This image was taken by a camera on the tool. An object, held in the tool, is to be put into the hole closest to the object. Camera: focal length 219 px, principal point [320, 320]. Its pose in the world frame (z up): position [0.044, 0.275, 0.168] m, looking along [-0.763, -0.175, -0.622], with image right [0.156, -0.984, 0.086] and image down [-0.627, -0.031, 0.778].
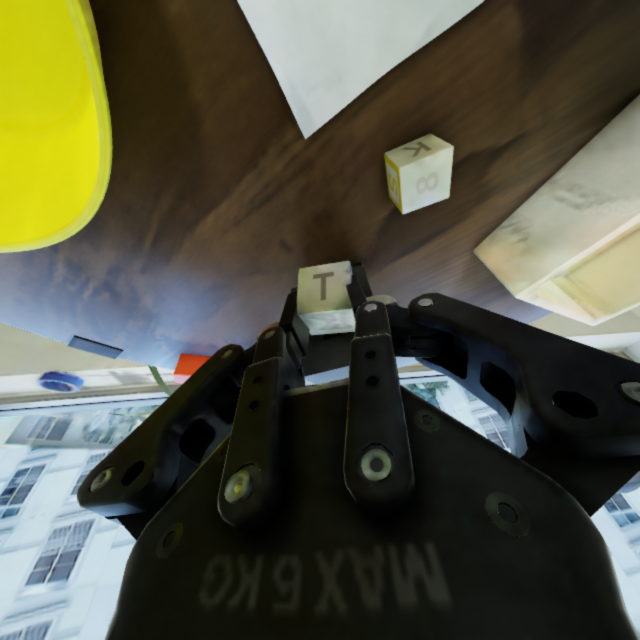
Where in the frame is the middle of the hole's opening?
[337, 311]
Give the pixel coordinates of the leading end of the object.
[333, 312]
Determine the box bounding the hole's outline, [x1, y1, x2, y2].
[310, 282, 369, 342]
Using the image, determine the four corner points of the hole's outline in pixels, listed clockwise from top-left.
[310, 297], [356, 282], [369, 327], [317, 342]
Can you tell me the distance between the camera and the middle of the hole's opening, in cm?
14.9 cm
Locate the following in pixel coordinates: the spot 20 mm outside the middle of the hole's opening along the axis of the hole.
[328, 297]
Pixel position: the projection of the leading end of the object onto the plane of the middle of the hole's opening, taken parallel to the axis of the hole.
[336, 316]
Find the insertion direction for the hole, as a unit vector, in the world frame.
[-0.85, -0.48, -0.21]
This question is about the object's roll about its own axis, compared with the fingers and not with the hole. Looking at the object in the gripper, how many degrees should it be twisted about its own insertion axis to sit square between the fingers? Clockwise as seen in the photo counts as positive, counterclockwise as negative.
-9°
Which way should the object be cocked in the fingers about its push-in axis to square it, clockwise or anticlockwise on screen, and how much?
anticlockwise, 9°
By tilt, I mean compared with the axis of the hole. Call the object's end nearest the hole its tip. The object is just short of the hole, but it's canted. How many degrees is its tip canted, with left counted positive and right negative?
+5°
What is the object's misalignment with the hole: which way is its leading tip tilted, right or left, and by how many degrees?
Left, 5 degrees
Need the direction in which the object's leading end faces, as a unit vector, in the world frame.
[-0.89, -0.41, -0.19]
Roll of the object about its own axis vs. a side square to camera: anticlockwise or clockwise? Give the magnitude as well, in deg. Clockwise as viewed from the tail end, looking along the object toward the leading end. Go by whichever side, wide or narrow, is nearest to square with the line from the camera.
19° clockwise
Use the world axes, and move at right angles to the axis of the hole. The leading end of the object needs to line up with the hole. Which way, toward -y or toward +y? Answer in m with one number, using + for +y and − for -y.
-0.0010
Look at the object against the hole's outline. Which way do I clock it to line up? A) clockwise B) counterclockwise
B
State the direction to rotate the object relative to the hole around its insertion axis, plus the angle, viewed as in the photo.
counterclockwise, 10°
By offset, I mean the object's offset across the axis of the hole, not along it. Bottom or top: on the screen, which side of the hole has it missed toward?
bottom
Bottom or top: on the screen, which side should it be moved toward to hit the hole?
top
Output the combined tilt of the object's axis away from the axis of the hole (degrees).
5
